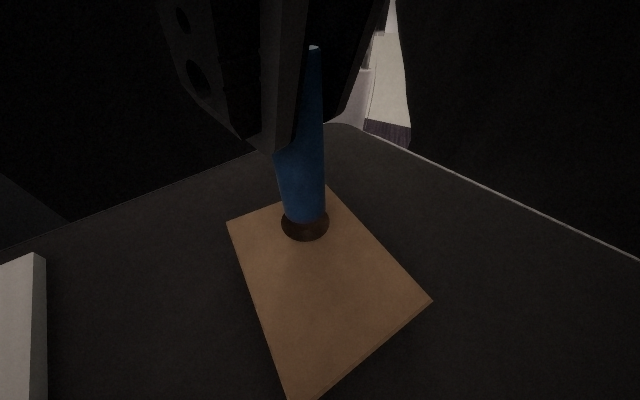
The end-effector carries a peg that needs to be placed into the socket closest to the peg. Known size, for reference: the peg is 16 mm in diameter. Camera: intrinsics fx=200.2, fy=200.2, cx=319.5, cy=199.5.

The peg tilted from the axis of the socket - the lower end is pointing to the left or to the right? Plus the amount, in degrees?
Right, 4°
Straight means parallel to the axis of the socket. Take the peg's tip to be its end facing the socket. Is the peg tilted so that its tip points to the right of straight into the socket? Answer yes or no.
yes
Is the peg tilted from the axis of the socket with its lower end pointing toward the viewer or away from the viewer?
Toward
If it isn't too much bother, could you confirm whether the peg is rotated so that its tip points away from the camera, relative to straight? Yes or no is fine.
No
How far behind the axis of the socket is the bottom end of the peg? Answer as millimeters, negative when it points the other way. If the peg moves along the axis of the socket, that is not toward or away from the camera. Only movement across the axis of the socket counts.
0
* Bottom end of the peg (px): (305, 209)
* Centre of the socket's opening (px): (305, 220)
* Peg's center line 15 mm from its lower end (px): (301, 177)
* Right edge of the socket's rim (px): (329, 220)
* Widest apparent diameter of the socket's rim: 49 px
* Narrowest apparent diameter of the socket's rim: 38 px
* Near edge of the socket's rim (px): (306, 241)
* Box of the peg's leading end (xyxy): [284, 195, 325, 224]
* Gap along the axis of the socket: 8 mm
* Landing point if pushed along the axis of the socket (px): (305, 221)
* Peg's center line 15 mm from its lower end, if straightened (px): (304, 179)
